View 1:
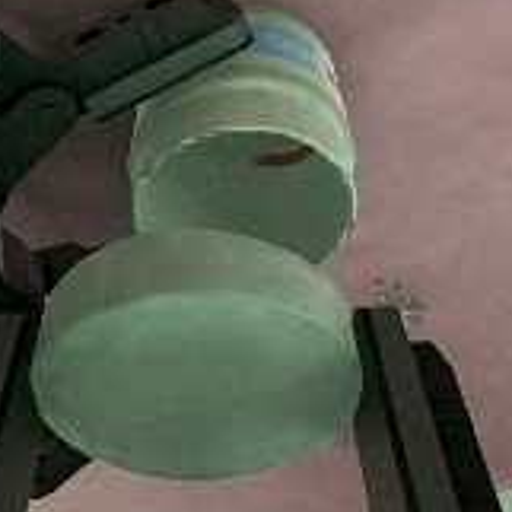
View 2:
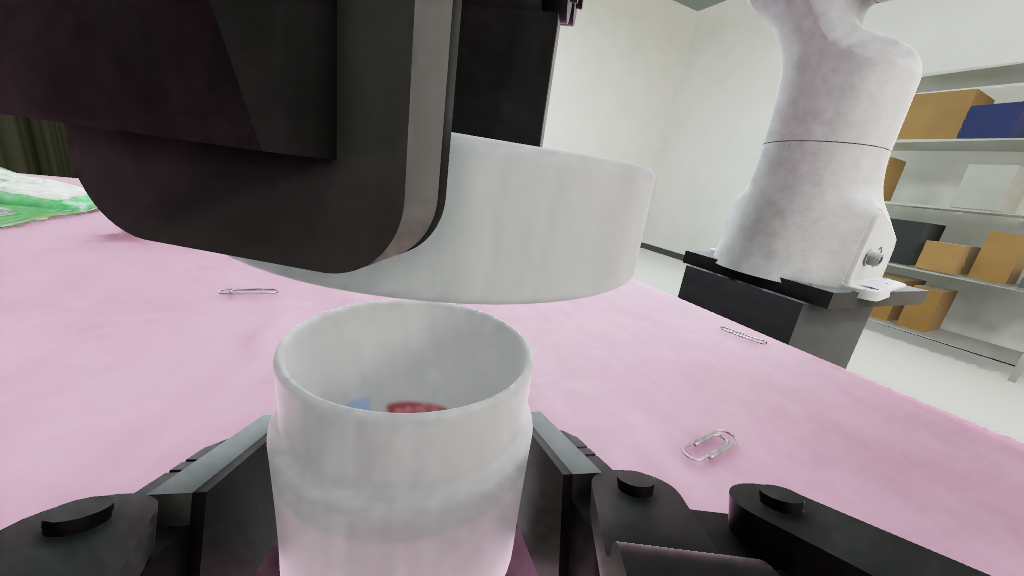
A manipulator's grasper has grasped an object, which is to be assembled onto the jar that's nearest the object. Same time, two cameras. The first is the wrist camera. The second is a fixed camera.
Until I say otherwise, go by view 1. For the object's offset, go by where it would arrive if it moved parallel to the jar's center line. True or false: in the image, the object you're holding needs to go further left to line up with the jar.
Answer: False

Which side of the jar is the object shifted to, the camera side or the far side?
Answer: The far side, 7 mm.

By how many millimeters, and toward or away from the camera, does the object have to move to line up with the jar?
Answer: 7 mm toward the camera.

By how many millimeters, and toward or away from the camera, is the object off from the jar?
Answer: 7 mm away from the camera.
